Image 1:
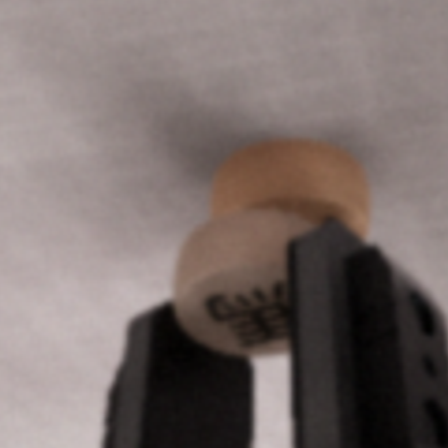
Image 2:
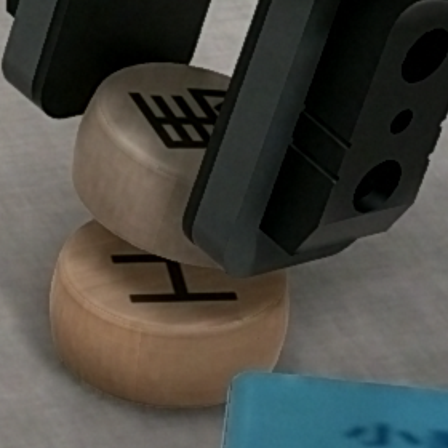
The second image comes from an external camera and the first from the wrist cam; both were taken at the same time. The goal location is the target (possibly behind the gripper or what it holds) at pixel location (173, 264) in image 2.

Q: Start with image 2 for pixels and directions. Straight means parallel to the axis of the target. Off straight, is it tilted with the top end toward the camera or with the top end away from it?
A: Top away
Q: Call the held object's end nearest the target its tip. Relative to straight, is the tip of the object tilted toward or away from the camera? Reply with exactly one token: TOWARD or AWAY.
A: TOWARD
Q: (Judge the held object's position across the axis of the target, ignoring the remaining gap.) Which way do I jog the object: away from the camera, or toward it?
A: toward
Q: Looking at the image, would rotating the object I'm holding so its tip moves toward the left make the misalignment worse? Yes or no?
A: Yes
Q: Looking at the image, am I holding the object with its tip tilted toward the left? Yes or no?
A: Yes
